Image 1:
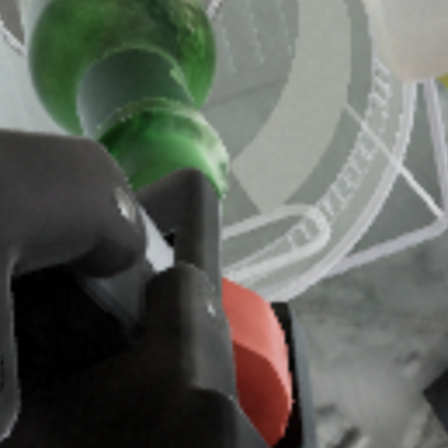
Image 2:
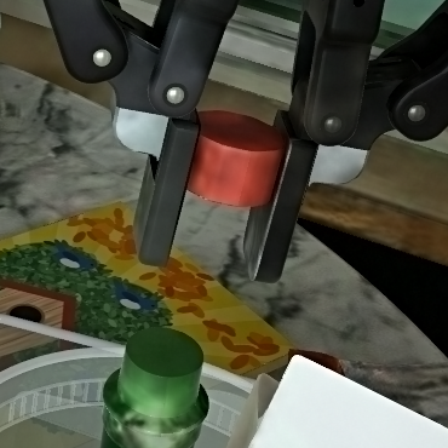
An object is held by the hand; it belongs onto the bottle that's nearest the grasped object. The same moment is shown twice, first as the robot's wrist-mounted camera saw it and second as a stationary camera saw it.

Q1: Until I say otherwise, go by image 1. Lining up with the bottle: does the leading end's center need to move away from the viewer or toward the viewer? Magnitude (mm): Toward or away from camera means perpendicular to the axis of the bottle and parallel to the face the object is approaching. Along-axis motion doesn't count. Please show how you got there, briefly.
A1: Image 1: leading end at (198, 346), bottle at (168, 213)
Image 2: leading end at (223, 185), bottle at (164, 351)
Let g be the gap along the axis, d the offset away from image 1's camera, and s the offset to the right in image 1
s ≈ -1.9 mm
In image 1 it looks 18.9 mm out along the axis: 0.47 g + 0.88 d + 0.01 s = 18.9
In image 2 it looks 41.3 mm out along the axis: 0.78 g + 0.06 d - 0.62 s = 41.3
Solving: g = 51.9 mm, d = -6.2 mm
=> away, 6.2 mm
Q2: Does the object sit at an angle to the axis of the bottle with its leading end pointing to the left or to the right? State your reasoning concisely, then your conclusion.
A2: Leading end at (198, 346)
10 mm back along its center line: (198, 388)
If it were straight, that would be at (212, 387)
The difference has a component of 12.8 px to the left
At about 7.61 px/mm, that's 12.8 / 7.61 = 1.7 mm
Its back end leans asin(1.7 / 10) = 10° that way, so its leading end points to the right
=> right
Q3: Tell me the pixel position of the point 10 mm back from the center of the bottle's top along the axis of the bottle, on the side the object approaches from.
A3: (177, 239)
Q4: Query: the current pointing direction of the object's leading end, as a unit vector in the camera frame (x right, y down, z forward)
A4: [-0.01, -0.35, 0.94]
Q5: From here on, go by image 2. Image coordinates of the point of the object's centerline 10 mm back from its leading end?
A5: (233, 146)
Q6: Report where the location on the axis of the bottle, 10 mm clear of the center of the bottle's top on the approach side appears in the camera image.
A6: (170, 321)
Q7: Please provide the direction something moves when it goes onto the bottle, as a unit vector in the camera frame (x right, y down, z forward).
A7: [-0.12, 0.79, 0.60]
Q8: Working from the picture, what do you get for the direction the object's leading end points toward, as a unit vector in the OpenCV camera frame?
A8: [-0.20, 0.87, 0.46]
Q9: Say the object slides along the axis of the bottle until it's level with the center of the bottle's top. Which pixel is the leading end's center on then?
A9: (190, 353)
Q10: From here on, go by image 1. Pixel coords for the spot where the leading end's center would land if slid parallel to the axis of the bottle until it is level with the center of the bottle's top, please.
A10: (148, 187)
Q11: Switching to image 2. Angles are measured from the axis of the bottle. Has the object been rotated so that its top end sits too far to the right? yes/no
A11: yes
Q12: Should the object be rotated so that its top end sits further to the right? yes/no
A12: no
